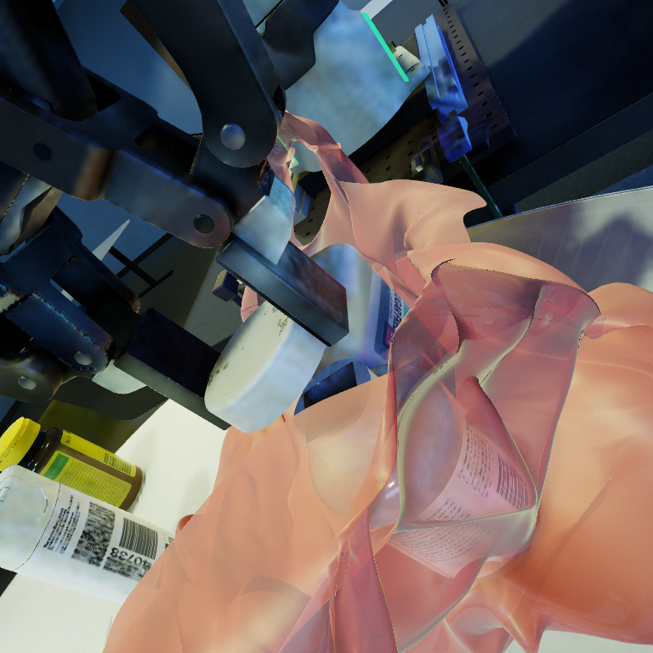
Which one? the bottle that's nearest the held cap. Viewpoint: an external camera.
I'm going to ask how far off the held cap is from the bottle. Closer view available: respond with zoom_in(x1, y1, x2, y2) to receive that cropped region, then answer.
zoom_in(180, 280, 390, 490)
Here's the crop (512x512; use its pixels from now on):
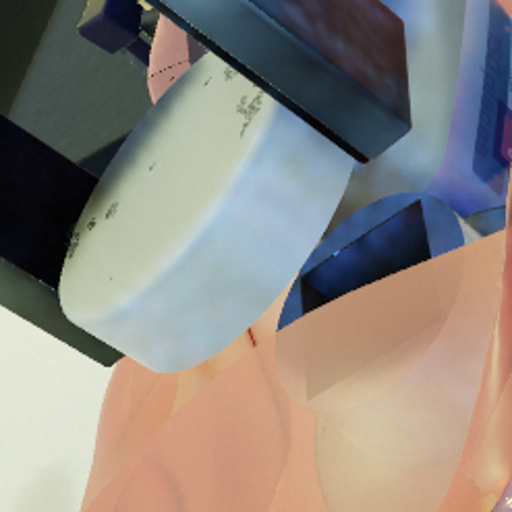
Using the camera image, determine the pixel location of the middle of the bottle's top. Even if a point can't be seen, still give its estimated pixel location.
(365, 296)
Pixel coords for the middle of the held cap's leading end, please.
(242, 218)
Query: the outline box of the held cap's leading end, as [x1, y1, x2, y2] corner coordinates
[133, 80, 361, 373]
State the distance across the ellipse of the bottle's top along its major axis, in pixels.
249 px
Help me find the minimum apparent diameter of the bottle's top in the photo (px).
149 px
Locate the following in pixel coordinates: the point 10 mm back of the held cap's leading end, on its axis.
(174, 171)
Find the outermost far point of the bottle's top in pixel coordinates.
(309, 254)
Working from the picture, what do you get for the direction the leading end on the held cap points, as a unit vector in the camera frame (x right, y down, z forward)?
[0.71, 0.57, 0.41]
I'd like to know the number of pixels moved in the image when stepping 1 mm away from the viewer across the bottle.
4.8
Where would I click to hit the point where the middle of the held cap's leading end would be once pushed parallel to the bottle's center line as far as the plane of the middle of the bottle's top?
(359, 307)
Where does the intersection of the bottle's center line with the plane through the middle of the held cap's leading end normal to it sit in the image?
(248, 206)
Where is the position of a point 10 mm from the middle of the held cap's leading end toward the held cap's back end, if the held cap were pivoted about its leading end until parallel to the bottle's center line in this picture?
(179, 171)
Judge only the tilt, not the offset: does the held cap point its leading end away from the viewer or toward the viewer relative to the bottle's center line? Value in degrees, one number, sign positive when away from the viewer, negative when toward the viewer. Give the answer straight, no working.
-7
